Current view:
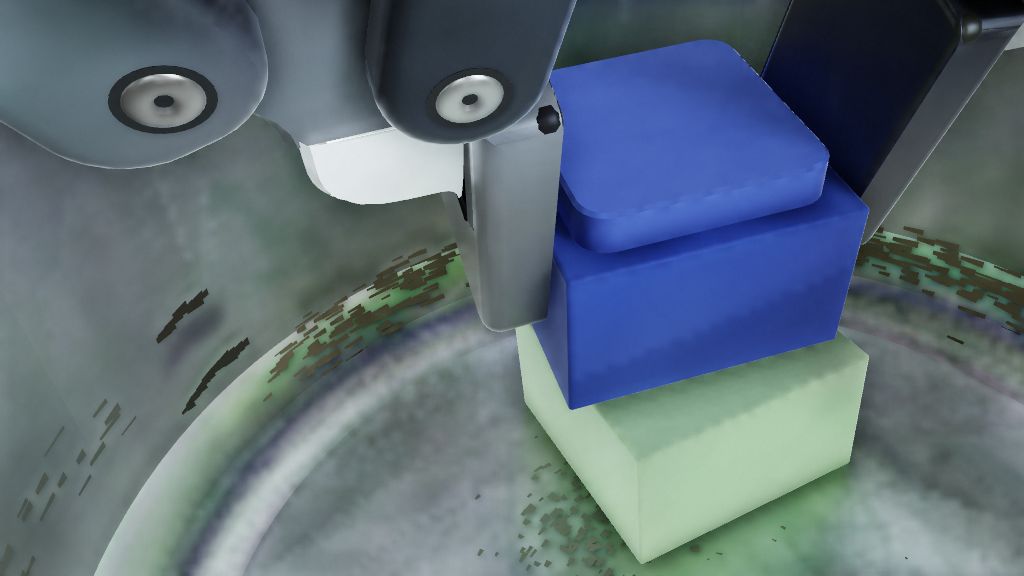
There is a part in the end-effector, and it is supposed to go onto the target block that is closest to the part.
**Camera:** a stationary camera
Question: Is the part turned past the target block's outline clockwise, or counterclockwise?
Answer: clockwise
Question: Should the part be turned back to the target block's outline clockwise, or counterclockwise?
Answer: counterclockwise
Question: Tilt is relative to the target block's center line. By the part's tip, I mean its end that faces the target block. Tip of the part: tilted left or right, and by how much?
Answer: Left by 3°
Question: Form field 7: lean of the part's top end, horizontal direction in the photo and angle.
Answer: Right, 3°
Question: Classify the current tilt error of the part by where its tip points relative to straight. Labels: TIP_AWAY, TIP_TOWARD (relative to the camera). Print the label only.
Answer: TIP_AWAY
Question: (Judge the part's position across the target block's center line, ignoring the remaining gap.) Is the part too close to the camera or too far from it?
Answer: Too far
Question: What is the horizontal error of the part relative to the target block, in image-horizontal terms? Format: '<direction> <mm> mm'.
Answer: left 3.6 mm
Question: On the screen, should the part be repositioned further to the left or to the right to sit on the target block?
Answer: It should be repositioned further to the right.
